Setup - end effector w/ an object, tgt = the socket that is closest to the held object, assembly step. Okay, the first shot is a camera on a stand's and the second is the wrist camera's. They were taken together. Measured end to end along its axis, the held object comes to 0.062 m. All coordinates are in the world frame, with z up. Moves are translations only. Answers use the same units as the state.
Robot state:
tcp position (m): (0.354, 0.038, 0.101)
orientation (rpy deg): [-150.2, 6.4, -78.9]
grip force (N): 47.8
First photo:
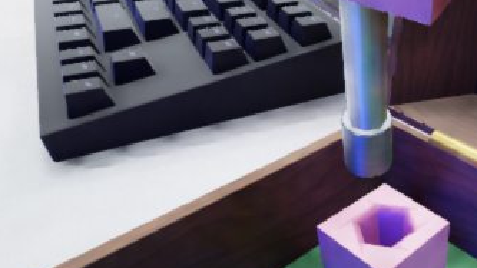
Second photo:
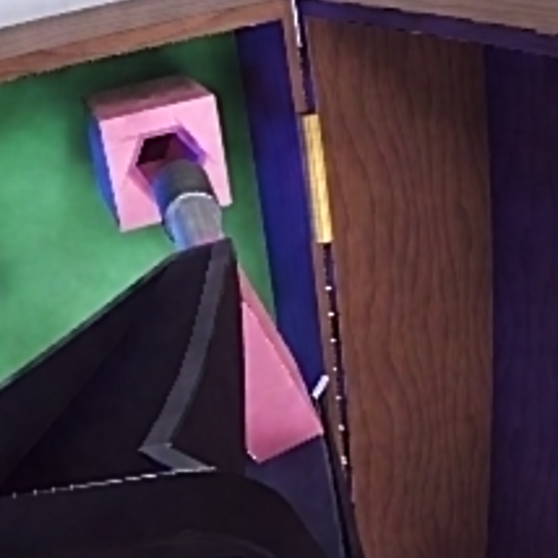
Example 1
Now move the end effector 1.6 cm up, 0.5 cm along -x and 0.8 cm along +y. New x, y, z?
(0.349, 0.046, 0.117)
